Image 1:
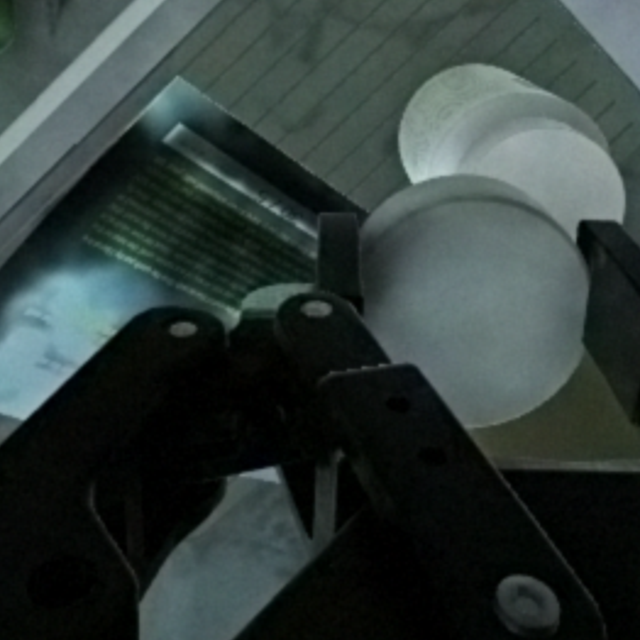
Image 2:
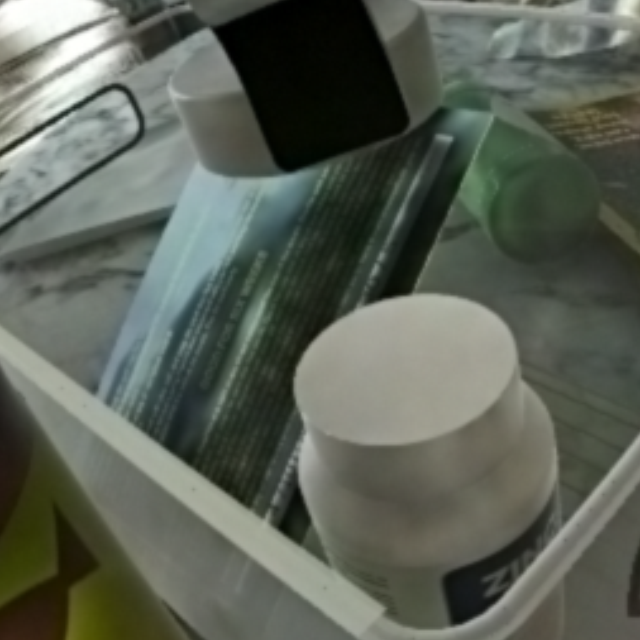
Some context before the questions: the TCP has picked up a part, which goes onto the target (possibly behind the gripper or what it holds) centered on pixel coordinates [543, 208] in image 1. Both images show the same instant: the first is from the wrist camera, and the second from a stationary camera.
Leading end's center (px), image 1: (456, 285)
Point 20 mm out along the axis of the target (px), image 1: (568, 232)
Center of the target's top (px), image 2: (403, 362)
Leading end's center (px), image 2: (318, 115)
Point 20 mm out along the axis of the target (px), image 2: (379, 270)
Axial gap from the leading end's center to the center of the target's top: 37.7 mm
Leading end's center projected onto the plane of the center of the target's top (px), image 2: (367, 280)
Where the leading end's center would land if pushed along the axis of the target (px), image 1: (429, 229)

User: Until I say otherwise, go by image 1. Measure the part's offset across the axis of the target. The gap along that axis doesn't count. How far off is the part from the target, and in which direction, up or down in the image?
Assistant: 5.2 mm down

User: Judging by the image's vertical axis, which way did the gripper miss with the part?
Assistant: Down

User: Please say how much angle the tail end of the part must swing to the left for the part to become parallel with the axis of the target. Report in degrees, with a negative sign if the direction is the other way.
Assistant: -1

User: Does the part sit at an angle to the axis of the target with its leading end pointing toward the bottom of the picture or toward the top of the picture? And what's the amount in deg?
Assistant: Up, 1°
